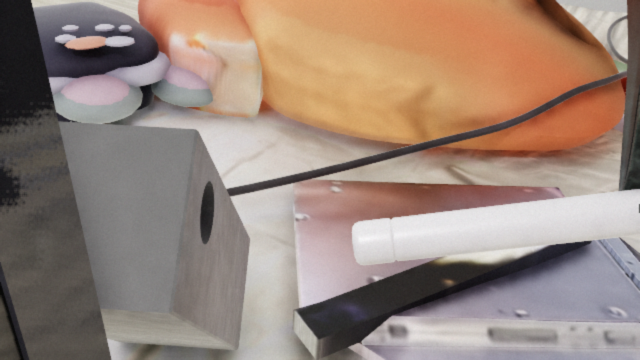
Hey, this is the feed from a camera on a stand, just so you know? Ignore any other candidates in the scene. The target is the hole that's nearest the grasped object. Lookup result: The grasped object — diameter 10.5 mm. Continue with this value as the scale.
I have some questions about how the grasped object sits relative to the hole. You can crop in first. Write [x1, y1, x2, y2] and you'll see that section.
[150, 0, 510, 360]
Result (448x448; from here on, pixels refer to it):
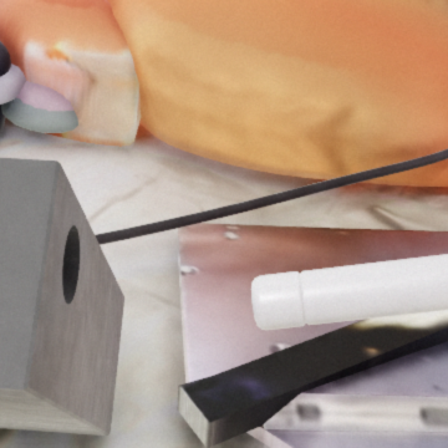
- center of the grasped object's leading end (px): (253,303)
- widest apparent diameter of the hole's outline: 79 px
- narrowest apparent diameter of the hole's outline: 16 px
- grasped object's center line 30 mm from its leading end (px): (411,286)
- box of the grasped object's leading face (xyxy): [249, 277, 257, 330]
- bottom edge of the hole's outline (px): (68,304)
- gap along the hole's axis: 34.4 mm
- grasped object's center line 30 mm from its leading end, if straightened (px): (410,313)
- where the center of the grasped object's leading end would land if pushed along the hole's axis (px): (76,292)

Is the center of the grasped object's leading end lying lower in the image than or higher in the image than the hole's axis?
lower

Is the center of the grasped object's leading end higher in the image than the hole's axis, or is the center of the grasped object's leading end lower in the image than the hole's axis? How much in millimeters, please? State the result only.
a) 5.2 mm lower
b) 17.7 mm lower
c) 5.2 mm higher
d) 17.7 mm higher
a

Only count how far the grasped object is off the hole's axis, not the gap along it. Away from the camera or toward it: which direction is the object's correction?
Toward the camera.

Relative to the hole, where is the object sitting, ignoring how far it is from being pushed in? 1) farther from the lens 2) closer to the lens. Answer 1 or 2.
1

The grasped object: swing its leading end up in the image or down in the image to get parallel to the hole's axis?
up

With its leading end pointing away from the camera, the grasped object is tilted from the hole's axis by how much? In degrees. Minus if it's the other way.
+7
